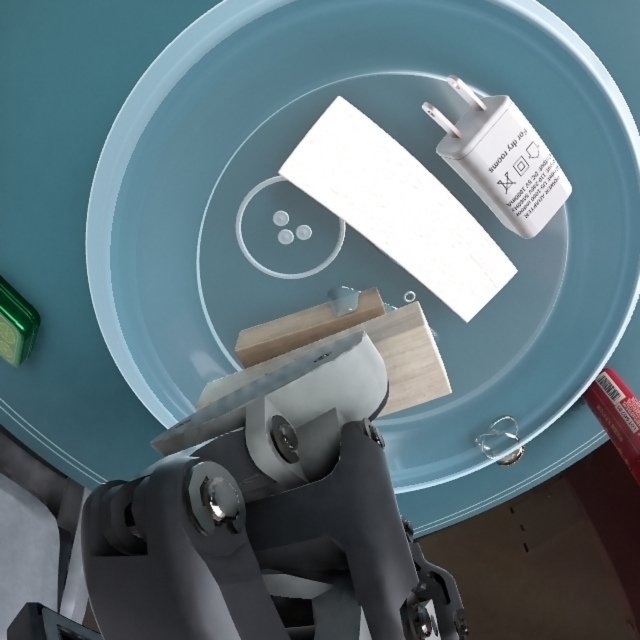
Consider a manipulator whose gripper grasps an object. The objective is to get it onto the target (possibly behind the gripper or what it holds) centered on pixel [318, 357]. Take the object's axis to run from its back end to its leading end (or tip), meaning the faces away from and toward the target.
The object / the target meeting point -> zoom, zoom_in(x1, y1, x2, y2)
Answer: zoom_in(180, 190, 500, 510)
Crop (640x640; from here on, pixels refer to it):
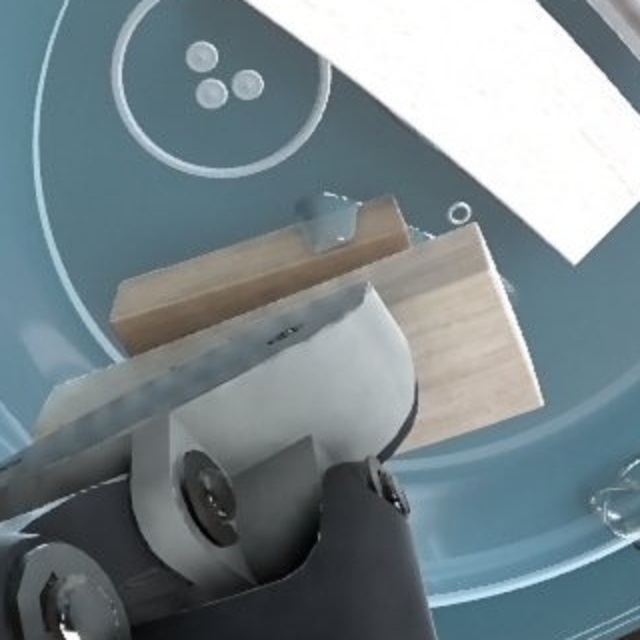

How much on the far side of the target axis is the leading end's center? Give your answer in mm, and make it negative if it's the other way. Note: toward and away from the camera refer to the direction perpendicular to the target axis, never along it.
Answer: 2.7

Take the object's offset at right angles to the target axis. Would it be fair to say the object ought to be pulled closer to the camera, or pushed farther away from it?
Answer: pulled

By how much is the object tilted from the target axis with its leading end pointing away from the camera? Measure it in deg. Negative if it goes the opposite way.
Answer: 1

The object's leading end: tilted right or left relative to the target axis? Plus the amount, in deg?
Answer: 8° right

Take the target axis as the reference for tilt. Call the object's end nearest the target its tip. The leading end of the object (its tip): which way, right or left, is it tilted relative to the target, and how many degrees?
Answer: Right, 8°

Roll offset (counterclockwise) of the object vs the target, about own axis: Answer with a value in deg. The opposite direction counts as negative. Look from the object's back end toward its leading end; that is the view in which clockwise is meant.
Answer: 10

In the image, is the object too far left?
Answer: Yes

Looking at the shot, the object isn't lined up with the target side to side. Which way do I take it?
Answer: Right
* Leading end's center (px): [273, 375]
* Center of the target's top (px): [276, 335]
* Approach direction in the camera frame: [-0.04, -0.54, 0.84]
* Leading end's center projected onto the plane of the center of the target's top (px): [272, 346]
